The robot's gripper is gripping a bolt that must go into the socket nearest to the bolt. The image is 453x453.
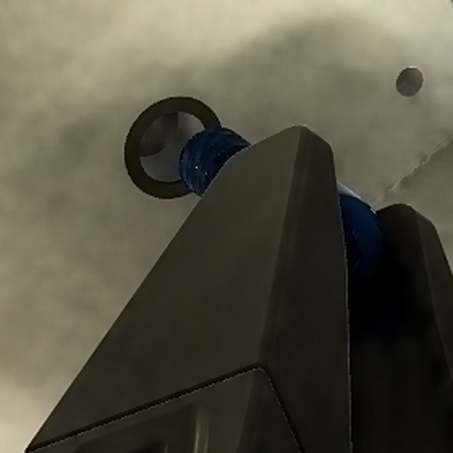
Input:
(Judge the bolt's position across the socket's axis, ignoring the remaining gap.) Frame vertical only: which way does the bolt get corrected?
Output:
Toward the bottom
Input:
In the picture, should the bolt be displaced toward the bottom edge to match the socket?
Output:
Yes
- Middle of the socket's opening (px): (174, 148)
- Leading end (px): (210, 159)
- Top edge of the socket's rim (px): (174, 112)
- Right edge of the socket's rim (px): (209, 143)
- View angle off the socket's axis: 29°
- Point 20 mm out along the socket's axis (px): (243, 207)
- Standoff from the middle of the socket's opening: 8.3 mm
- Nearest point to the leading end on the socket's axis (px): (201, 170)
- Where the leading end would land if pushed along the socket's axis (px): (183, 136)
